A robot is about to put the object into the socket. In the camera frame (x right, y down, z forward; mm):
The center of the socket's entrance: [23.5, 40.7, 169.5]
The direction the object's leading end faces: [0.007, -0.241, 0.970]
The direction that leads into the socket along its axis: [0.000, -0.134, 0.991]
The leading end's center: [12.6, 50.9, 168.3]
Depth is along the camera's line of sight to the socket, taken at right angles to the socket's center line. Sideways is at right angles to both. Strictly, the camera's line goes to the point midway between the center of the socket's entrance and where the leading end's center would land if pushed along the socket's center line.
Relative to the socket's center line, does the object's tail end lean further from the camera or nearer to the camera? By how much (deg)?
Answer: Further, 6°
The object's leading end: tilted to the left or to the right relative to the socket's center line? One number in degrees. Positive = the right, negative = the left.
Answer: 2
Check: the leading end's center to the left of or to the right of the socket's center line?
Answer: Left
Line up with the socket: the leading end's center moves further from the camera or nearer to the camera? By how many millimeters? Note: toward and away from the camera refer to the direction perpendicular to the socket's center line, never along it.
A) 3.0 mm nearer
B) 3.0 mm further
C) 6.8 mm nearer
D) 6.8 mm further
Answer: C
